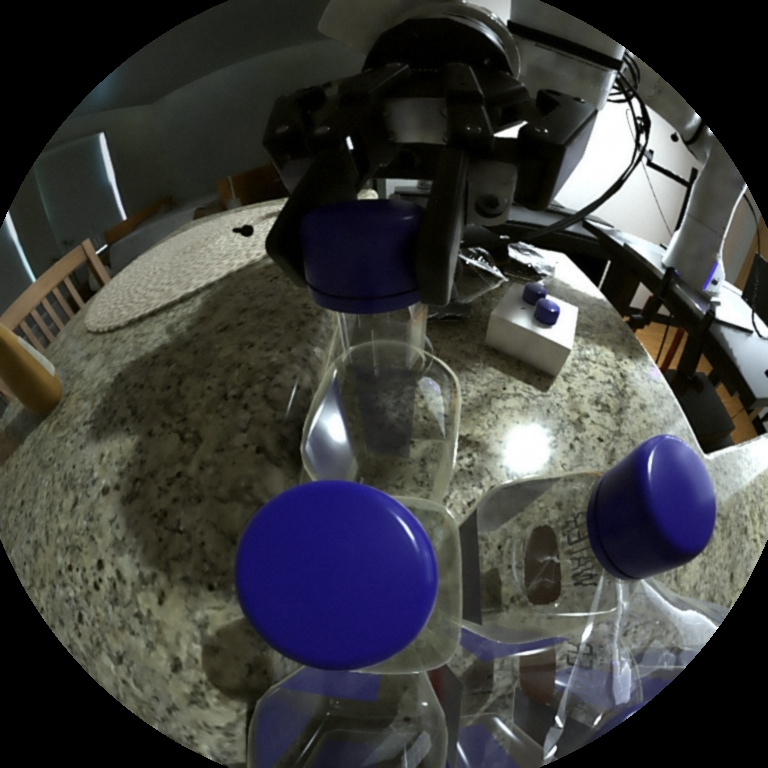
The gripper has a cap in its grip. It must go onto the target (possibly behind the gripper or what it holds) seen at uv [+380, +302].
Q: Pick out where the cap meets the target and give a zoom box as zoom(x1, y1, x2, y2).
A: zoom(260, 170, 490, 400)
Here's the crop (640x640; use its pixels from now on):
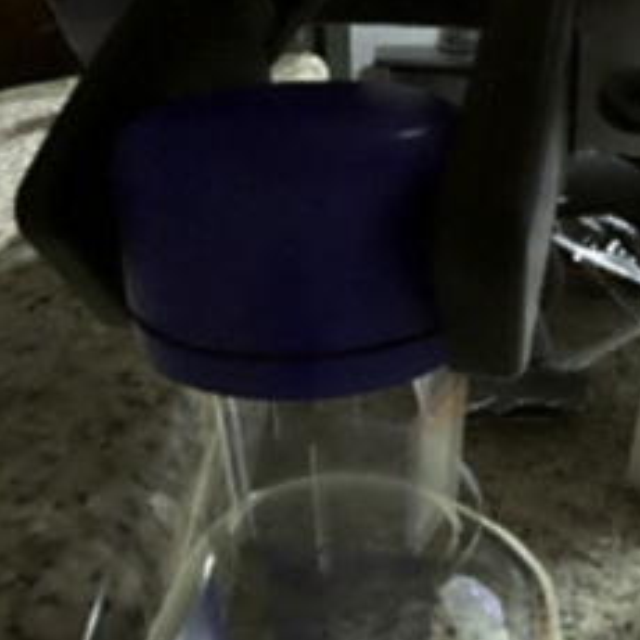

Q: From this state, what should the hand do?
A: Swing the cap's rear end 3° toward the camera, pivoting on its lower end. Shift the cap 2.6 mm right and 1.9 mm away from the camera. Then push it straight on.
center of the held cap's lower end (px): (304, 315)
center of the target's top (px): (335, 368)
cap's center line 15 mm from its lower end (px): (297, 157)
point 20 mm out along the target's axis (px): (326, 175)
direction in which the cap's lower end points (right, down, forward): [0.02, 0.70, 0.71]
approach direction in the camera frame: [0.03, 0.66, 0.75]
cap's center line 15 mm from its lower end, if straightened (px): (294, 160)
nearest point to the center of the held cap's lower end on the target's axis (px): (332, 304)
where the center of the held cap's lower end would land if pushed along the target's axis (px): (309, 379)
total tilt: 3°
